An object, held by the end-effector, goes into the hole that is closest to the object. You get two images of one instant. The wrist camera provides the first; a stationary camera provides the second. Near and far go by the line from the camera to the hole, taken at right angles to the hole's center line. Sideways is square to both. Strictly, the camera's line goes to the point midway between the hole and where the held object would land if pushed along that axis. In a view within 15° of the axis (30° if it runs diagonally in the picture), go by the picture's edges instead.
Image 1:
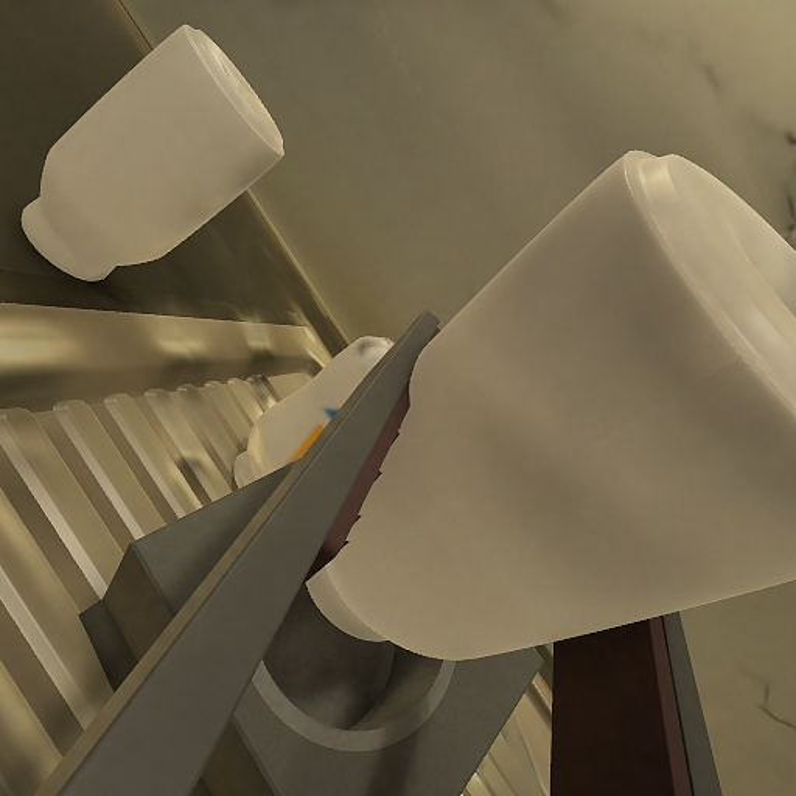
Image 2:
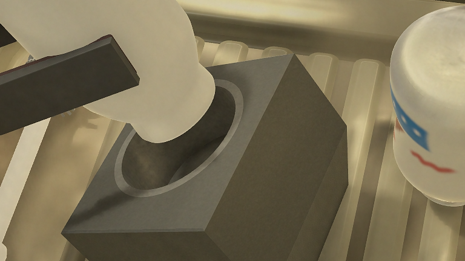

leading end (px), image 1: [368, 560]
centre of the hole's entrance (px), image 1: [358, 601]
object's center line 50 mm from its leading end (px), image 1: [503, 479]
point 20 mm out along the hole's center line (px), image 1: [400, 578]
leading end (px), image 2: [178, 108]
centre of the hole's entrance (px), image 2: [177, 136]
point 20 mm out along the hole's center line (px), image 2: [148, 102]
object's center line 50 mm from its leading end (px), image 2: [99, 20]
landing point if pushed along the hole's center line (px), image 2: [190, 122]
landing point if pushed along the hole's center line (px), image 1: [352, 571]
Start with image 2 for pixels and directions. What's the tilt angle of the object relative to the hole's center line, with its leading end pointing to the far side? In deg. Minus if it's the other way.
0.2
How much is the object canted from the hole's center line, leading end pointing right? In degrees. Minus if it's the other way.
1.6
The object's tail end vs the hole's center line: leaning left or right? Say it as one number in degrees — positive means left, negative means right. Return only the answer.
1.6
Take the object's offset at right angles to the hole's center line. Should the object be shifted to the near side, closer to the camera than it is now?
Yes
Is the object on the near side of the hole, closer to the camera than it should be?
No
